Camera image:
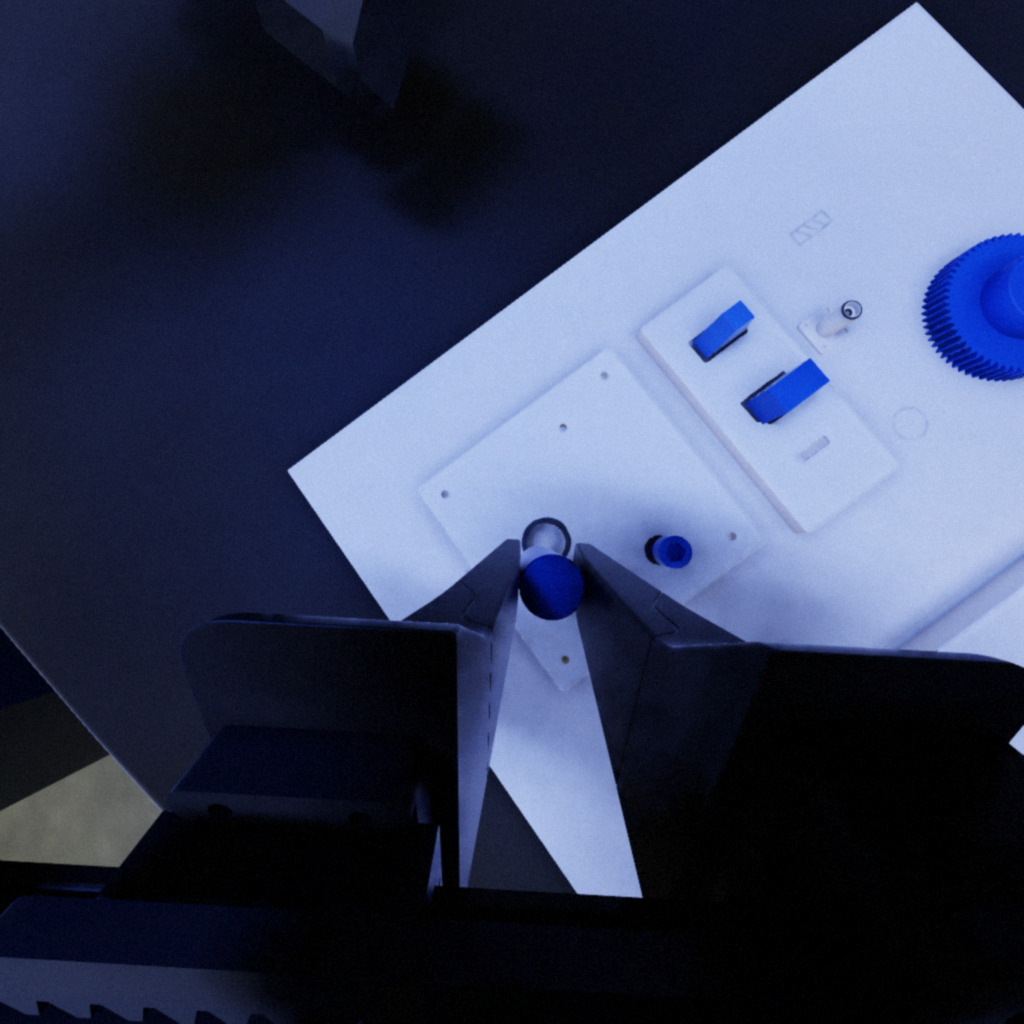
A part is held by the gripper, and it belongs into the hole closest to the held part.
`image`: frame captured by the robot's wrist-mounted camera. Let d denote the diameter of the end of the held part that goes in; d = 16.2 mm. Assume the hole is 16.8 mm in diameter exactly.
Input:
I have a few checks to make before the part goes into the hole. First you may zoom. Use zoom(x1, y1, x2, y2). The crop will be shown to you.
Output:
zoom(470, 490, 600, 620)
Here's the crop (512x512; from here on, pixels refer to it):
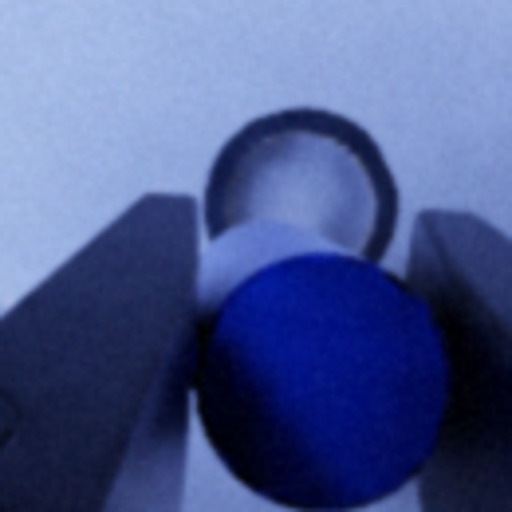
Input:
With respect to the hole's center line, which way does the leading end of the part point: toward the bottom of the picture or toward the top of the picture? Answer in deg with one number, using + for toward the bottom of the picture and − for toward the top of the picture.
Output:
-1
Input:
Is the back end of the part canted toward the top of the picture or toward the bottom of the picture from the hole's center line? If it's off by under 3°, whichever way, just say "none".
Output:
none
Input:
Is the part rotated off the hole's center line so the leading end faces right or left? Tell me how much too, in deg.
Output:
Left, 3°
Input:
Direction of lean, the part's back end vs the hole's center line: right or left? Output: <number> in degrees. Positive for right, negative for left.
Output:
3
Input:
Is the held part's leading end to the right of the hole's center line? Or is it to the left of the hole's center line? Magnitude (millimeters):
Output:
Left, 4.0 mm
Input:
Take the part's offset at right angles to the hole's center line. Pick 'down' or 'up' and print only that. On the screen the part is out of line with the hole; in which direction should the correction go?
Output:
up
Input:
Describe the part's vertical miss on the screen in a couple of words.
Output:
Too far down
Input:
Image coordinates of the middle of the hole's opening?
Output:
(300, 206)
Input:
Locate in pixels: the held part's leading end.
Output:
(268, 304)
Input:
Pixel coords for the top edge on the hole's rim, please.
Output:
(299, 130)
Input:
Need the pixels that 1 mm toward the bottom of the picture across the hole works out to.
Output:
8.9
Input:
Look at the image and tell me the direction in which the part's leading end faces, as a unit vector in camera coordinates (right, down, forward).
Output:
[0.00, 0.05, 1.00]
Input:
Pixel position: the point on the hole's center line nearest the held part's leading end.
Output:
(309, 210)
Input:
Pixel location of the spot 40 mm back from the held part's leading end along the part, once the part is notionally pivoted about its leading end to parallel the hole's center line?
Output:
(277, 351)
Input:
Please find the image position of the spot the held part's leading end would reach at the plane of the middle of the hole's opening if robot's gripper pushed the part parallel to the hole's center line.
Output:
(265, 286)
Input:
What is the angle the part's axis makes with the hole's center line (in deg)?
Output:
3°
